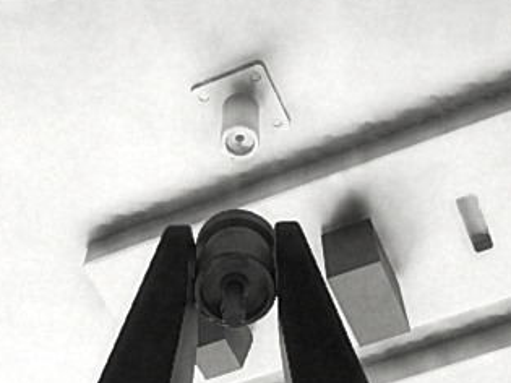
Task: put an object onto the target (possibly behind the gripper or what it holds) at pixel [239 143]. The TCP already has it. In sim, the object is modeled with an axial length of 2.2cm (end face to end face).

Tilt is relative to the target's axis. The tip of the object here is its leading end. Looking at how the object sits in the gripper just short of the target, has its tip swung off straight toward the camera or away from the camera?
Its tip has swung 9° away from the camera.

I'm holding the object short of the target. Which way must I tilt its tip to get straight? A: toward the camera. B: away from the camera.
A

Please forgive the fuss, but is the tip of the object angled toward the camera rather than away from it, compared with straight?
No

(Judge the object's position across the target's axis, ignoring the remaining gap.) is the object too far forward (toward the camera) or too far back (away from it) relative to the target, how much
too far back, 4 mm

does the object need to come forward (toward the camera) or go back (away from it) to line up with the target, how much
forward, 4 mm

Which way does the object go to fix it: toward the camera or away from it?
Toward the camera, 4 mm.
